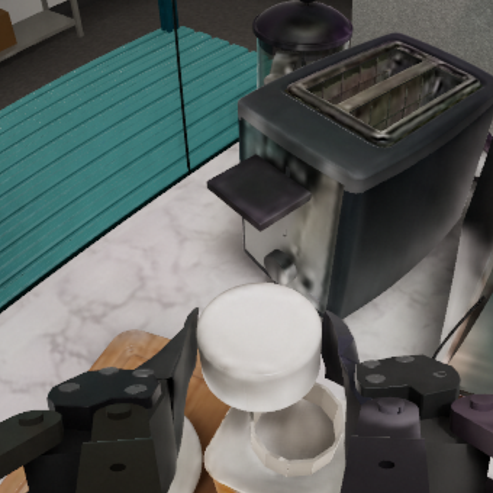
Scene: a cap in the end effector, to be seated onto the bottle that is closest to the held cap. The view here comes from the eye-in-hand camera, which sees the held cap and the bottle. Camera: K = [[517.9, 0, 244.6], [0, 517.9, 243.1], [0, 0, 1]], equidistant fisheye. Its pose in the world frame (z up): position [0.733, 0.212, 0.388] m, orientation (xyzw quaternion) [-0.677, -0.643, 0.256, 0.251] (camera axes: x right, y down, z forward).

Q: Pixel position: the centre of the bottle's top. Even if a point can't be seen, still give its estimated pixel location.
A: [297, 419]

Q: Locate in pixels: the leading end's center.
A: [260, 363]

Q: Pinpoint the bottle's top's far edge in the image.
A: [299, 377]

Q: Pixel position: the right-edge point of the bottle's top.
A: [345, 421]

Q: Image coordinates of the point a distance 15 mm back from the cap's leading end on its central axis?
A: [260, 337]

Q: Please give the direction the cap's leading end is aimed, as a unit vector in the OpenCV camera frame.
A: [0.04, 0.76, 0.65]

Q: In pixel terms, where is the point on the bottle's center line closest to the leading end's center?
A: [301, 393]

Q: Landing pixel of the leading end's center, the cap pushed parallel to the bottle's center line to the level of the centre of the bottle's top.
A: [260, 391]

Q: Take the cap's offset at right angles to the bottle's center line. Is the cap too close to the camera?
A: No.

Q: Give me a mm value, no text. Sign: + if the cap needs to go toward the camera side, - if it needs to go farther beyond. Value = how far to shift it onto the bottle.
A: 11.1

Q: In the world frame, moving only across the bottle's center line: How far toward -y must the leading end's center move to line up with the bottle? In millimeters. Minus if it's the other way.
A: -13.2

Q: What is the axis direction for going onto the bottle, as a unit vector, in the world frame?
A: [0.00, 0.00, -1.00]

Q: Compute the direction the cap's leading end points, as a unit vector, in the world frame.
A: [0.13, 0.01, -0.99]

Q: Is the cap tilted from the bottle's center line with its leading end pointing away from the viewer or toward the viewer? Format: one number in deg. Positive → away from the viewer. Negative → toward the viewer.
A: -7.1

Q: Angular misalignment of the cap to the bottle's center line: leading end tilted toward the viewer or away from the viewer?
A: toward

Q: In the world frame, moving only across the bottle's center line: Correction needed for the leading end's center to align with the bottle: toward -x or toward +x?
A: +x

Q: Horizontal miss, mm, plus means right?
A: -15.0 mm

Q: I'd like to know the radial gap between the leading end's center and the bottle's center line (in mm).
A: 18.6 mm
